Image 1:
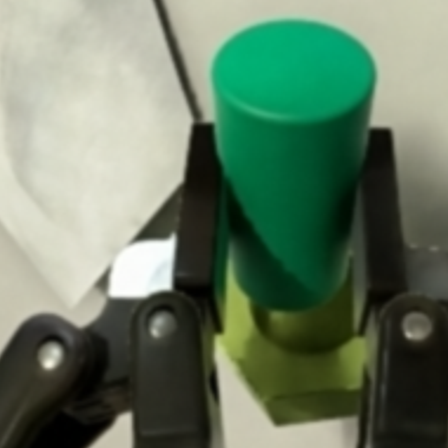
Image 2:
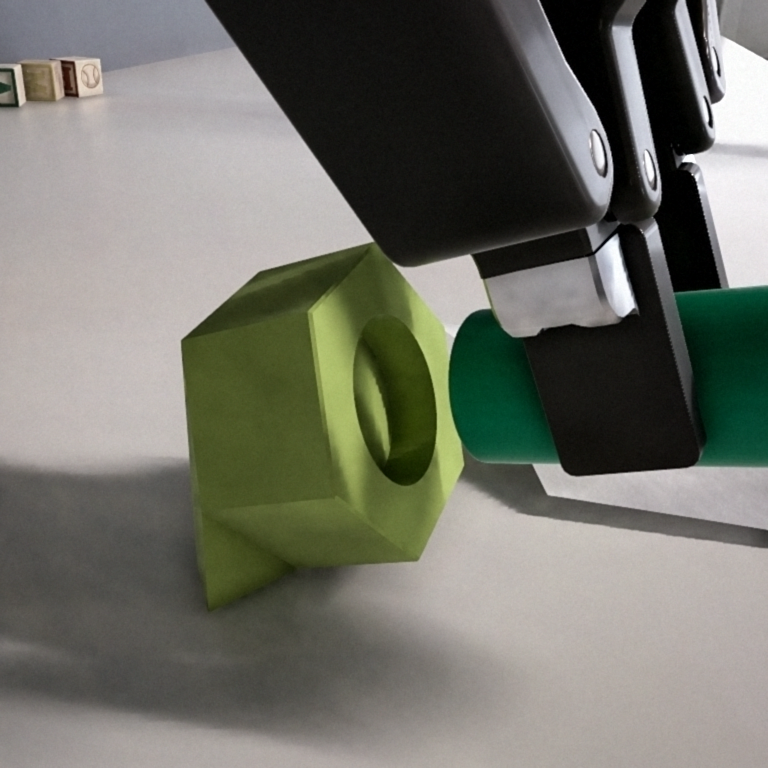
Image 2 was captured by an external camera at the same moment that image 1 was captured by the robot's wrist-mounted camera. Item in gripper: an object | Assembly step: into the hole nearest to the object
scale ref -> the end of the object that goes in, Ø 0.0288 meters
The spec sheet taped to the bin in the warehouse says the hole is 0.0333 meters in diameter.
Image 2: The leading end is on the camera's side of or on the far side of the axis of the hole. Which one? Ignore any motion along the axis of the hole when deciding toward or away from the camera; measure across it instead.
Far side

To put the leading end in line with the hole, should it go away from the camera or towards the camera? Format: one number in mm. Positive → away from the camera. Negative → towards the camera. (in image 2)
-4.6

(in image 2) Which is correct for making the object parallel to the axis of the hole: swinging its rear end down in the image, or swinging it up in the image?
Up

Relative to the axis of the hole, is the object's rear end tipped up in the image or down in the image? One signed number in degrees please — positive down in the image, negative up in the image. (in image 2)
6

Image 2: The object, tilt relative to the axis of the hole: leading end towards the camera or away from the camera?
Away

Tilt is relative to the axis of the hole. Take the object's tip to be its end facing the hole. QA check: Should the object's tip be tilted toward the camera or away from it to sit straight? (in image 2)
The tip should be tilted 4° toward the camera.
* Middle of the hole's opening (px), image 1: (310, 296)
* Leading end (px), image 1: (289, 263)
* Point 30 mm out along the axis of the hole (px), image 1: (302, 237)
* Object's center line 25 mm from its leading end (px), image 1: (290, 198)
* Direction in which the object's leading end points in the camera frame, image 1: [-0.09, 0.62, 0.78]
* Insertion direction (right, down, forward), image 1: [0.00, 0.56, 0.83]
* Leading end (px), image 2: (481, 386)
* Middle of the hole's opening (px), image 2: (398, 399)
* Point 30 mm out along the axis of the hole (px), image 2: (547, 375)
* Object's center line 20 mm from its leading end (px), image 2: (584, 382)
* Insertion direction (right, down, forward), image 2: [-0.87, 0.15, 0.47]
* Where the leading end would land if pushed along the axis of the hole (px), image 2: (409, 397)
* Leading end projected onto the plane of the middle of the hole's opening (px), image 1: (294, 291)
